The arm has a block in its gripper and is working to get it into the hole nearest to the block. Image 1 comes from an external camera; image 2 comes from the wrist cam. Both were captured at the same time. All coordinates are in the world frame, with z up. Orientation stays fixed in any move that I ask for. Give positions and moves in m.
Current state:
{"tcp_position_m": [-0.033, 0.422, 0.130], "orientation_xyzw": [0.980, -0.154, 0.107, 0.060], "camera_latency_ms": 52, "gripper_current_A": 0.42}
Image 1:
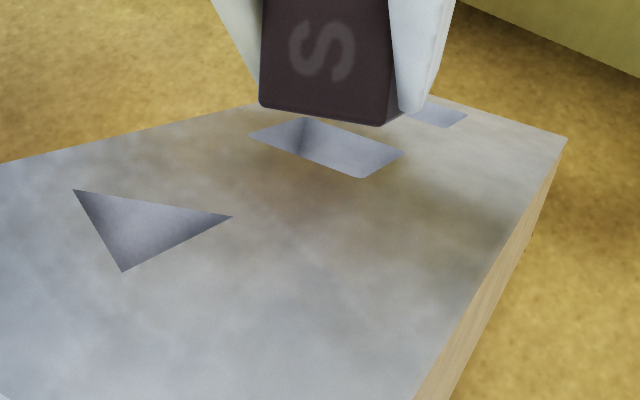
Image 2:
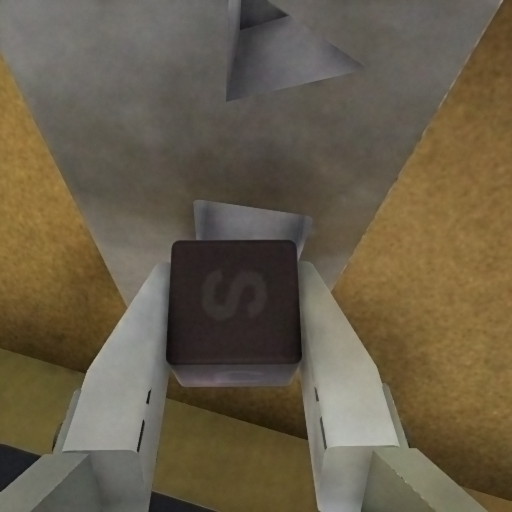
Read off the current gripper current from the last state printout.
0.42 A
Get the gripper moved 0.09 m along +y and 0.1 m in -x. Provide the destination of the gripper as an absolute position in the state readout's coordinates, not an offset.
[-0.133, 0.512, 0.130]
